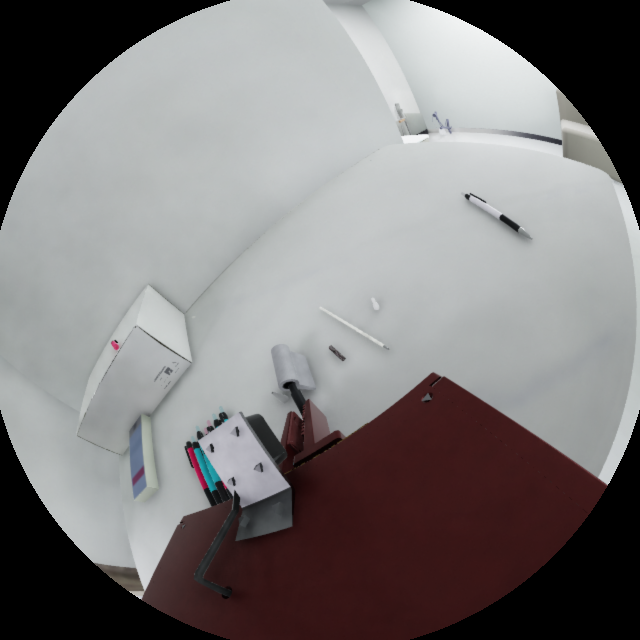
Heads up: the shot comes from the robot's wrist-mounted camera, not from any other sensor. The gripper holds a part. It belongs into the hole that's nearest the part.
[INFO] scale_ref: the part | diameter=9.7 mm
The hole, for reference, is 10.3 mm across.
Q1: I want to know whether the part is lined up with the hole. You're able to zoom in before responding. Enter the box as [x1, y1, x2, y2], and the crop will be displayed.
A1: [240, 340, 340, 440]
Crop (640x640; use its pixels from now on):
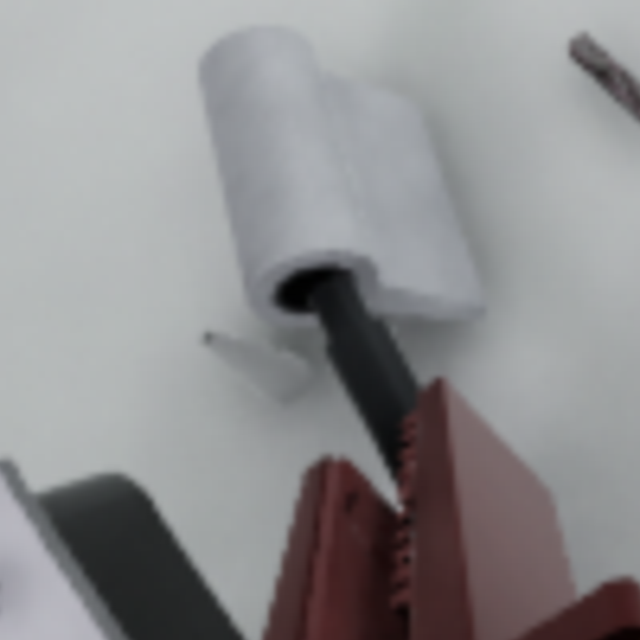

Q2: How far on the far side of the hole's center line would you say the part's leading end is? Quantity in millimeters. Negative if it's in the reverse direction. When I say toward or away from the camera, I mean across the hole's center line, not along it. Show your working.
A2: Leading end at [331, 292], hole at [314, 289]
Gap along the axis ≈ 1.3 mm
Pushed straight in, it lands at [329, 285]
Its miss has a component of 1.0 px toward the camera
Scale that way ≈ 3.87 px/mm
Offset = 1.0 / 3.87 = 0.3 mm
So: -0.3

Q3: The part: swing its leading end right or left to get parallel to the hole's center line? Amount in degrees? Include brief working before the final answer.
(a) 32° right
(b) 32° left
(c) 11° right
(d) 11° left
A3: Leading end at [331, 292]
20 mm back along its center line: [392, 404]
If it were straight, that would be at [366, 415]
The difference has a component of 28.2 px right
At about 7.62 px/mm, that's 28.2 / 7.62 = 3.7 mm
Its rear end leans asin(3.7 / 20) = 11° that way, so its leading end points left
So: c

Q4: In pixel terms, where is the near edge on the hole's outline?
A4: [308, 270]

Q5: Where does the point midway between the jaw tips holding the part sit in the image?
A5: [428, 487]

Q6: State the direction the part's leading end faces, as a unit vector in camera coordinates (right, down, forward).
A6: [-0.47, -0.57, 0.67]
